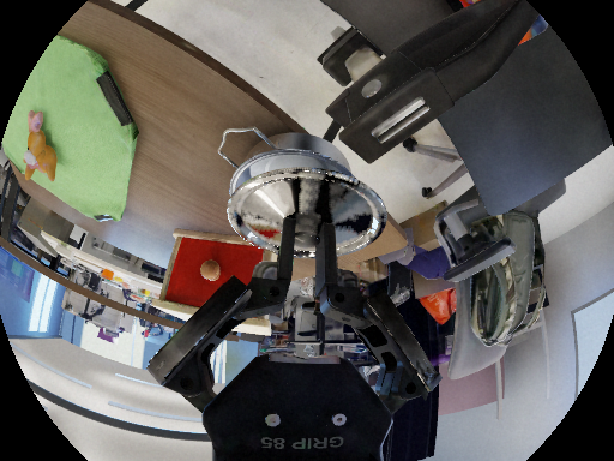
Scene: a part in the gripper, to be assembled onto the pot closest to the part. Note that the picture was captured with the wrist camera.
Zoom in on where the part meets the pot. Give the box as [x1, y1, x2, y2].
[150, 0, 450, 300]
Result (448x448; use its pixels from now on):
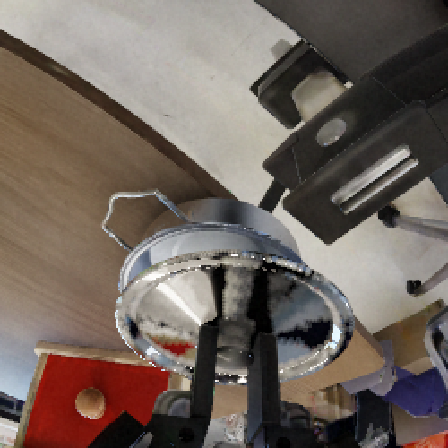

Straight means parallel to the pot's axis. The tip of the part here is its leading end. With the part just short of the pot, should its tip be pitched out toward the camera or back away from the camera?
Back away from the camera

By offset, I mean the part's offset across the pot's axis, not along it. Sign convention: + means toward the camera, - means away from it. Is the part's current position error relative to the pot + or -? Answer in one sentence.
The error is +.
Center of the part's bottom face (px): [234, 332]
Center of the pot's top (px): [215, 302]
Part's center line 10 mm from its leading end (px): [232, 353]
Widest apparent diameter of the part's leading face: 205 px
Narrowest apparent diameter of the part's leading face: 115 px
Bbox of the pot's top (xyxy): [118, 224, 315, 351]
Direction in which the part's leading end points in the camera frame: [0.05, -0.87, 0.50]
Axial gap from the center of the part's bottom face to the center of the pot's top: 27 mm
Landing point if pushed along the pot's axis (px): [236, 284]
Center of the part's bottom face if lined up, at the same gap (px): [211, 348]
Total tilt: 2°
